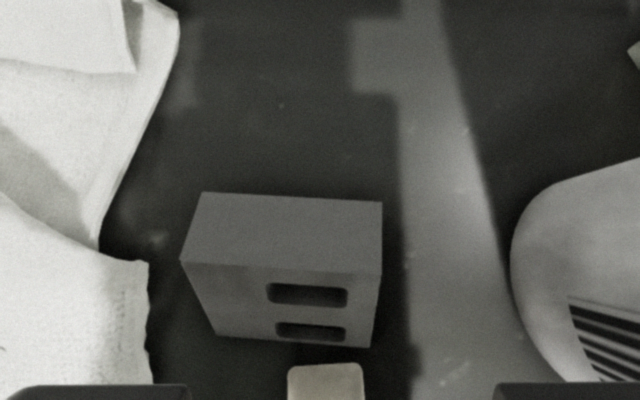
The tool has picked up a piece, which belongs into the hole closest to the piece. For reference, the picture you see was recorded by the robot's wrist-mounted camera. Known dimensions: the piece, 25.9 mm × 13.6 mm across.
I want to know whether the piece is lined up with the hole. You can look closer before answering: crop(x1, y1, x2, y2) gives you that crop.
crop(210, 210, 400, 400)
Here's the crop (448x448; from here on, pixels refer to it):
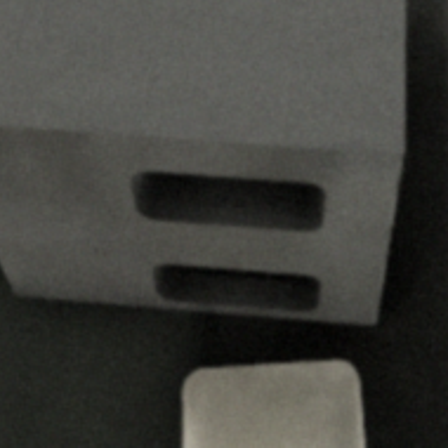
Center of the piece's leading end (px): (271, 368)
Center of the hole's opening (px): (236, 288)
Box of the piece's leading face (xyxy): [182, 354, 355, 382]
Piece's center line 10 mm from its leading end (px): (275, 441)
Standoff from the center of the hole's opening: 13.1 mm
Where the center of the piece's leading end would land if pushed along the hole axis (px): (279, 284)
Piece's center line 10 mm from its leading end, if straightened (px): (265, 438)
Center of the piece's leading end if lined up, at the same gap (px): (227, 371)

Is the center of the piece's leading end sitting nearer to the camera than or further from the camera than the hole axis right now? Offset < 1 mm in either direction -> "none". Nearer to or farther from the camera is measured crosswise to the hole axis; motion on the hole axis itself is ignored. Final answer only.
Nearer

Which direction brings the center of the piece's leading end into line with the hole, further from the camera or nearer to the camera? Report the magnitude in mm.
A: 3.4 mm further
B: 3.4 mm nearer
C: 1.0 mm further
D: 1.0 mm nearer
A

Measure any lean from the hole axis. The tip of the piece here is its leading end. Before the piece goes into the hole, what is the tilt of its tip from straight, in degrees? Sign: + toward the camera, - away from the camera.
+9°

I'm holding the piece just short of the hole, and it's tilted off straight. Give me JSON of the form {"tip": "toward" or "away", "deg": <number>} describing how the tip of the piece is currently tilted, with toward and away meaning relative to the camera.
{"tip": "toward", "deg": 9}

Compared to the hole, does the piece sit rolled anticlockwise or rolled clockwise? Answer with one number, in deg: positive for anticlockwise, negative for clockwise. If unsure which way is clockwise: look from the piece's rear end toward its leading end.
5

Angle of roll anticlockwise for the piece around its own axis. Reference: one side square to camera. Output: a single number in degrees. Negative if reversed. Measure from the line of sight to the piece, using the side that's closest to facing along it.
5
